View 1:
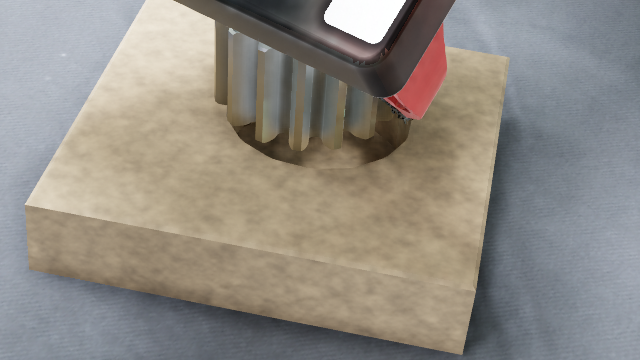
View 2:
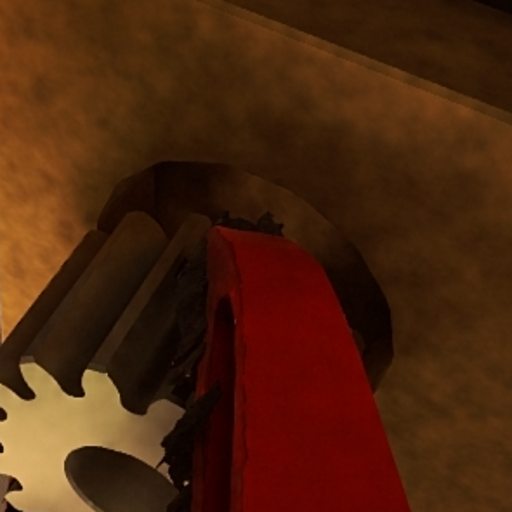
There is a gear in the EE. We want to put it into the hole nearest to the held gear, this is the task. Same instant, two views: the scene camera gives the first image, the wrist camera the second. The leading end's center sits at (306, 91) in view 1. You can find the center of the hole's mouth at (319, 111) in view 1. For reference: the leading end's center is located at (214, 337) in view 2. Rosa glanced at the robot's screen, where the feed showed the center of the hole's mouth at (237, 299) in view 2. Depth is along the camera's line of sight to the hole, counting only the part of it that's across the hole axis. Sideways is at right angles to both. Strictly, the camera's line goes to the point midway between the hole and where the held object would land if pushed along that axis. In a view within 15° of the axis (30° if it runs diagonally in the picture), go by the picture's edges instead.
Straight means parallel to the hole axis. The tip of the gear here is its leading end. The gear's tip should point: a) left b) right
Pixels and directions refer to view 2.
b
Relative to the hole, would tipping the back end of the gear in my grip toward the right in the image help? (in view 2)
No
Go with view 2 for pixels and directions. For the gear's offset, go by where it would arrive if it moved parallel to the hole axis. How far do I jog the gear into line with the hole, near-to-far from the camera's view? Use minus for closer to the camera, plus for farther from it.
-3.5 mm
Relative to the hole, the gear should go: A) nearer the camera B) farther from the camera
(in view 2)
A
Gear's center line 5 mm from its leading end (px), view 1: (307, 74)
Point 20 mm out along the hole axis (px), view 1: (326, 37)
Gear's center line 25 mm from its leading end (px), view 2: (127, 491)
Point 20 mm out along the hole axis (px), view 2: (160, 408)
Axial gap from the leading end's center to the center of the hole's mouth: 4.4 mm
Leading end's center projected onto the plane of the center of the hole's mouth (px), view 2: (230, 315)
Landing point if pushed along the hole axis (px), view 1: (304, 107)
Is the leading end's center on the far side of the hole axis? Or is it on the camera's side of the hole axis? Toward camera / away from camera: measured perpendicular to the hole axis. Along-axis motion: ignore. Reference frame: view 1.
Far side
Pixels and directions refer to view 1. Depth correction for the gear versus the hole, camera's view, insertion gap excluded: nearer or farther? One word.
nearer
